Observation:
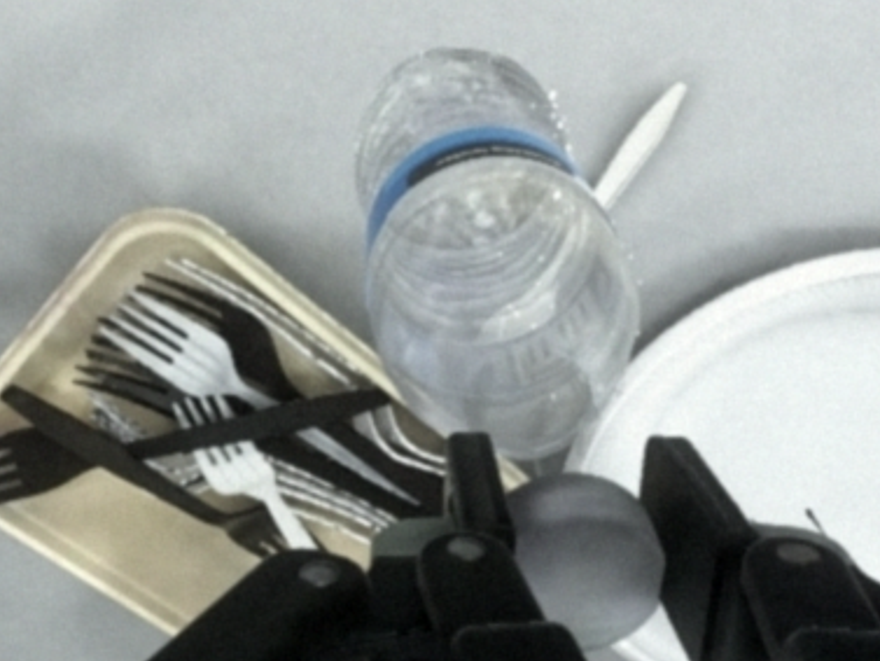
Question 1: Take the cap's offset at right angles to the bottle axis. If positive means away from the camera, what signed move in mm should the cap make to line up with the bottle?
-6.2 mm
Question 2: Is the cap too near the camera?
No
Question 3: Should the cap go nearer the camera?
Yes
